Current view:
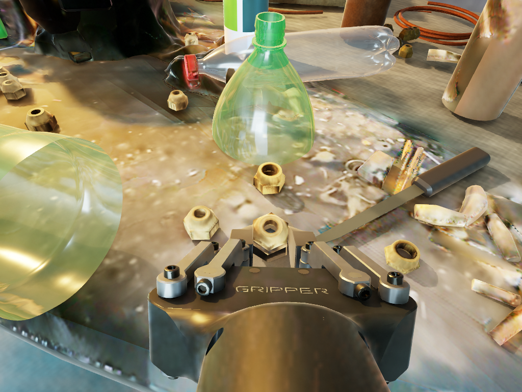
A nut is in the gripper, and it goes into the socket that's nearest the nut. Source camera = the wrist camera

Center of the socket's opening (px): [269, 244]
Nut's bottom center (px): [269, 236]
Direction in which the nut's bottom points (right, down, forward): [-0.03, 0.46, 0.89]
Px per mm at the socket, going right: 1.4
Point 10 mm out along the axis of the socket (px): [269, 236]
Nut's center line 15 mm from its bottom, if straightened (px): [270, 222]
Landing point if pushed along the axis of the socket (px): [268, 241]
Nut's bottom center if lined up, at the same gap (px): [269, 239]

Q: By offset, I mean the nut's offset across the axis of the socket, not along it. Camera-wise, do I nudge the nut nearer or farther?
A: nearer

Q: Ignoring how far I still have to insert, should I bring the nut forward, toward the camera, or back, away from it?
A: I should bring it forward.

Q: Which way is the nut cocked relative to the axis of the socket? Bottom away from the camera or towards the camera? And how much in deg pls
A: Away, 16°

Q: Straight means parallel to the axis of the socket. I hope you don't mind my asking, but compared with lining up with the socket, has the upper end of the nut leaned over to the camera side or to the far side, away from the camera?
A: Camera side
